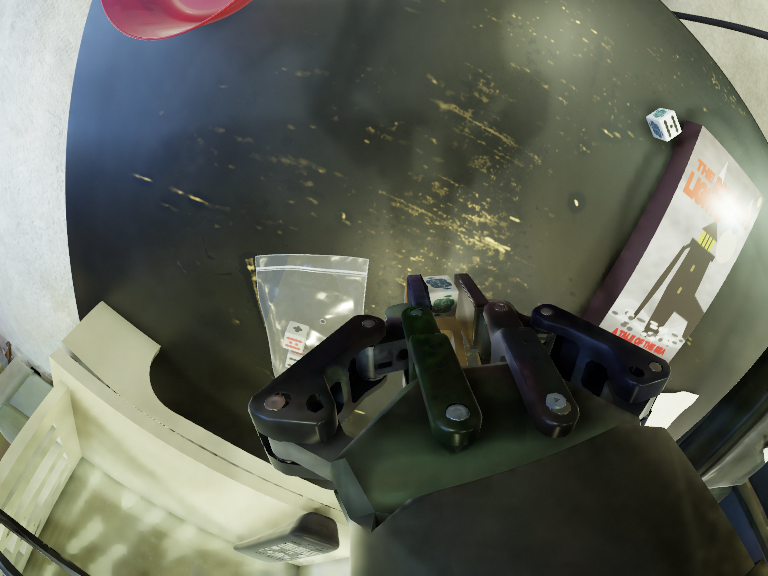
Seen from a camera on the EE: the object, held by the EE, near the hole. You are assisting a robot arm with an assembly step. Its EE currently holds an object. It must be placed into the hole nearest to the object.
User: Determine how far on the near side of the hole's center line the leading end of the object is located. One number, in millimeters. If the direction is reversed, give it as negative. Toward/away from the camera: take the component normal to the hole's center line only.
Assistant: -4
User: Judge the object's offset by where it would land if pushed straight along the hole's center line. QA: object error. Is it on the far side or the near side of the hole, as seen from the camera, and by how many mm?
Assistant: Far side, 4 mm
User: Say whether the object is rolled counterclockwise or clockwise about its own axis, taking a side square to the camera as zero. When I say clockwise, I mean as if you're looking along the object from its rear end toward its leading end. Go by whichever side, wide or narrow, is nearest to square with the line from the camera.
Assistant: counterclockwise
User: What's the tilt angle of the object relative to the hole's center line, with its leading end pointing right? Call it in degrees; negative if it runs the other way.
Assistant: 0
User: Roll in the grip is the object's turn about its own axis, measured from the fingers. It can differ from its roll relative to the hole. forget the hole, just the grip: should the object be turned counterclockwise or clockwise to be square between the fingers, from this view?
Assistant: clockwise
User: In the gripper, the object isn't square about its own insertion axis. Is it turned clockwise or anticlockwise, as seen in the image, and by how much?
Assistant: anticlockwise, 8°
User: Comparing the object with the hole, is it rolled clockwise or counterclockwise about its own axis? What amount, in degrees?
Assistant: 13° counterclockwise
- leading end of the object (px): [435, 309]
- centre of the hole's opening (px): [435, 341]
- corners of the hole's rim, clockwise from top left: [415, 329], [452, 330], [456, 355], [416, 353]
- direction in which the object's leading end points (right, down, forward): [-0.03, 0.85, 0.52]
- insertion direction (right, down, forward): [-0.02, 0.85, 0.52]
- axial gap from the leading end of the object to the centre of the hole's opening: 17 mm
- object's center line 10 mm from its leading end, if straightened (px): [438, 293]
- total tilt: 0°
